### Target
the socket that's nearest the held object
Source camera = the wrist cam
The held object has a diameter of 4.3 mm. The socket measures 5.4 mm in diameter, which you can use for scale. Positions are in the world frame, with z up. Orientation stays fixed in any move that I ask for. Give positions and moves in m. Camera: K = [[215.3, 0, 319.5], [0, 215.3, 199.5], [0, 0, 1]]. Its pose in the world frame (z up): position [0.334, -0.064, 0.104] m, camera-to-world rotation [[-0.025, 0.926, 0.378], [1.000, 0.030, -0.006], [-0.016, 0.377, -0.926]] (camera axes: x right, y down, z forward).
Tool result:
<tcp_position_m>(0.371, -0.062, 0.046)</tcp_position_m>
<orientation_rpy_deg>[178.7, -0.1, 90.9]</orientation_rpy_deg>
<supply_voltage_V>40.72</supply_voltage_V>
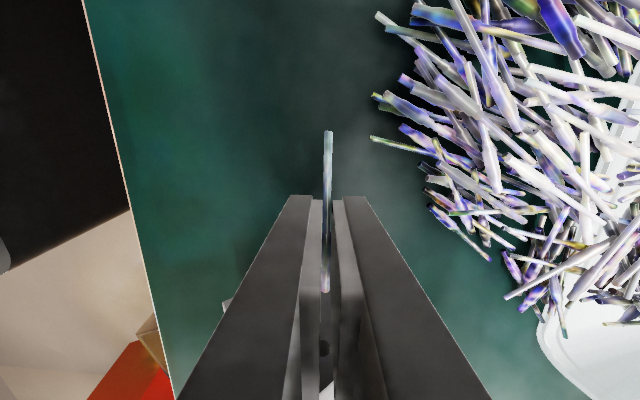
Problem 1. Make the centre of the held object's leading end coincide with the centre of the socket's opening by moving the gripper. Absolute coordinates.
(0.387, -0.062, 0.055)
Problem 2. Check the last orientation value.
[178.7, -0.1, 90.9]
